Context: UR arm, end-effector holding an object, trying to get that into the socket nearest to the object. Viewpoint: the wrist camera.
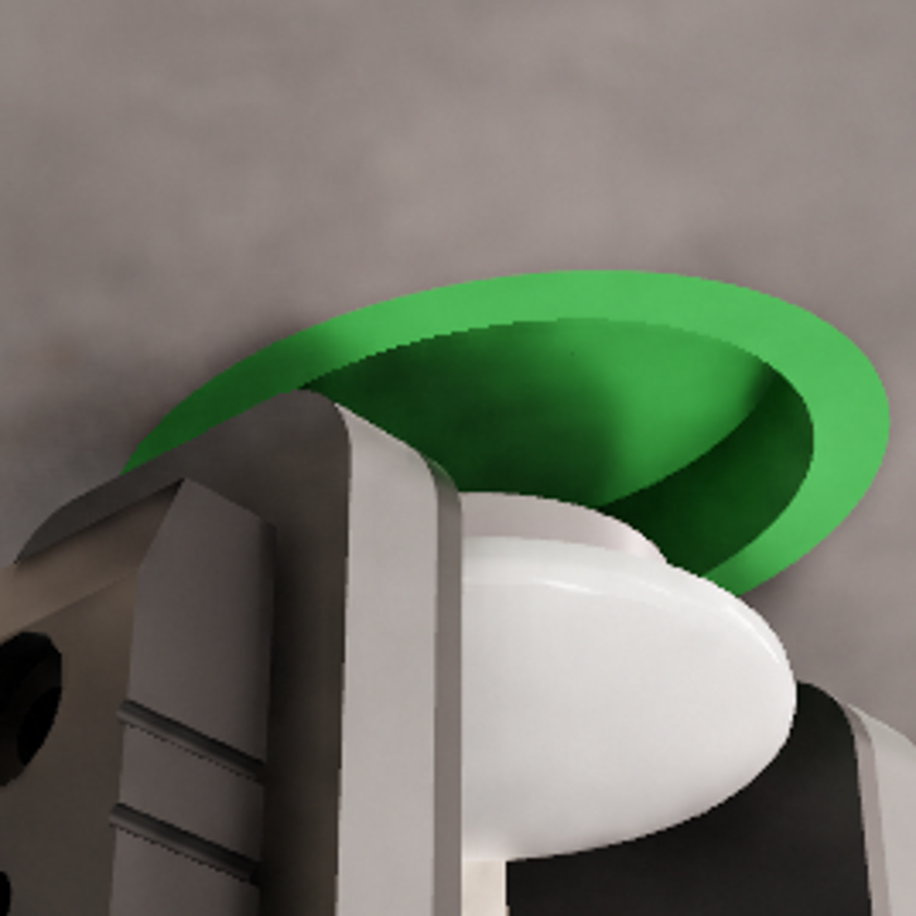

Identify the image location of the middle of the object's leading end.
(474, 598)
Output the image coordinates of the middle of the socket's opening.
(501, 498)
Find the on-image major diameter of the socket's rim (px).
638 px
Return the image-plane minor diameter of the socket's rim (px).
309 px
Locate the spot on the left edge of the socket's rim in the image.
(189, 552)
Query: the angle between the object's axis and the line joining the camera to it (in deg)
61°
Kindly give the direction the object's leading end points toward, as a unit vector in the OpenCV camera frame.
[-0.01, -0.84, 0.55]
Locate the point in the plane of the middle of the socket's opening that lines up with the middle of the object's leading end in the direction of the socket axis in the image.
(460, 518)
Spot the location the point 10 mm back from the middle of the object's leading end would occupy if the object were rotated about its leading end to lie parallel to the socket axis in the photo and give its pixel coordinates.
(506, 789)
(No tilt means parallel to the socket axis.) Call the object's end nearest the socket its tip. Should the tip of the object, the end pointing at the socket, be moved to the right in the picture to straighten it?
No
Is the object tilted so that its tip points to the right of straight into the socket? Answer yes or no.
yes
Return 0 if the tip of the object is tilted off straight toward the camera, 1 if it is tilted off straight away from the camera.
1
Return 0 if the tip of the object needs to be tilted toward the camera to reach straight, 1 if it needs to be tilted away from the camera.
0
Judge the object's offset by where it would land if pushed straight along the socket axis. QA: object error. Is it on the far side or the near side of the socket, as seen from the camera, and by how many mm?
Far side, 1.3 mm
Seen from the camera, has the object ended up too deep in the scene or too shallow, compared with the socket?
Too deep
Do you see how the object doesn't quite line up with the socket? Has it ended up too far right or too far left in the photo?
It's ended up too far left.
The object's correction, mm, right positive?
2.1 mm
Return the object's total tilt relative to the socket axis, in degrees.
8°
